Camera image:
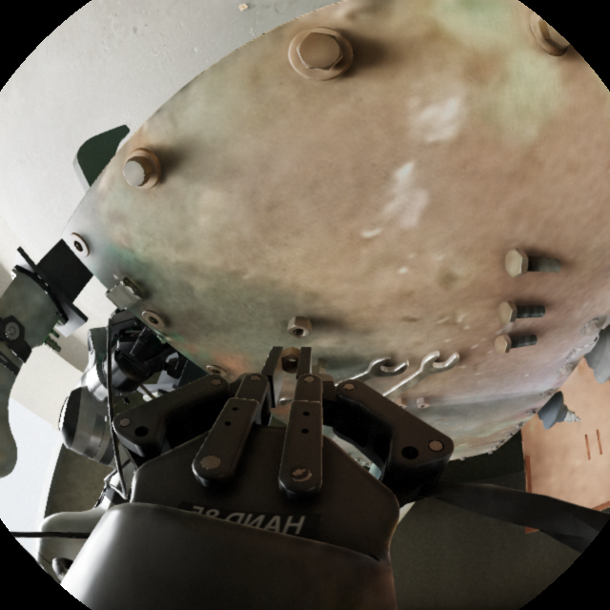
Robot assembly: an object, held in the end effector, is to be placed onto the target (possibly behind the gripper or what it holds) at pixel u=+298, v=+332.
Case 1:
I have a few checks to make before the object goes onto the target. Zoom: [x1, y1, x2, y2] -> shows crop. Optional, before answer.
[230, 290, 330, 390]
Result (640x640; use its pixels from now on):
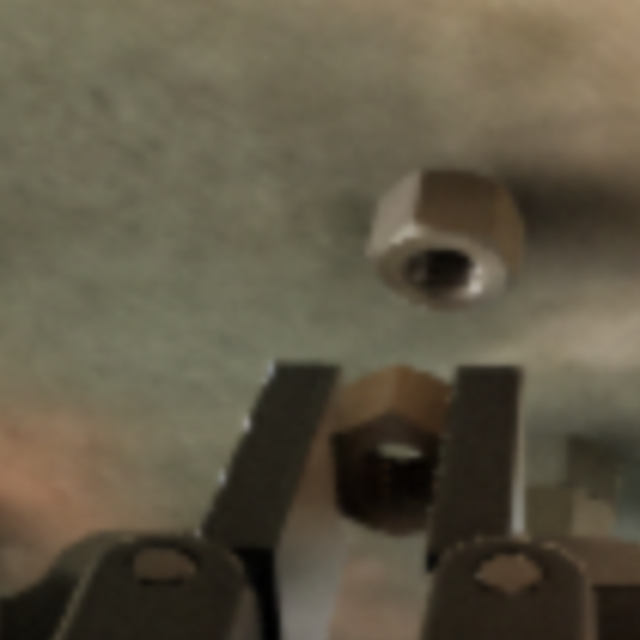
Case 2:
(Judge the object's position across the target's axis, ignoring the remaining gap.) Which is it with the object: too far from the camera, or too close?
Too far from the camera, 2.0 mm.
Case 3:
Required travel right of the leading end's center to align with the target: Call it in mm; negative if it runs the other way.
1.6
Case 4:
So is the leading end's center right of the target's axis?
no
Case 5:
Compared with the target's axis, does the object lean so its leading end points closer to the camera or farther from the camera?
farther
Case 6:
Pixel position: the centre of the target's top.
(442, 274)
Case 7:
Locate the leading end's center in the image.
(403, 424)
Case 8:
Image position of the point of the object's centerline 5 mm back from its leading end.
(398, 456)
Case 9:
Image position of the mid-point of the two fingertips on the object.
(402, 453)
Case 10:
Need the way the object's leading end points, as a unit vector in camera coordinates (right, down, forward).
[0.06, -0.45, 0.89]
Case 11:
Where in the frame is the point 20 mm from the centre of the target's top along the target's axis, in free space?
(418, 435)
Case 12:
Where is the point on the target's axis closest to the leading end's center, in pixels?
(421, 417)
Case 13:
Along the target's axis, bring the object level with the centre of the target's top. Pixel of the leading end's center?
(425, 282)
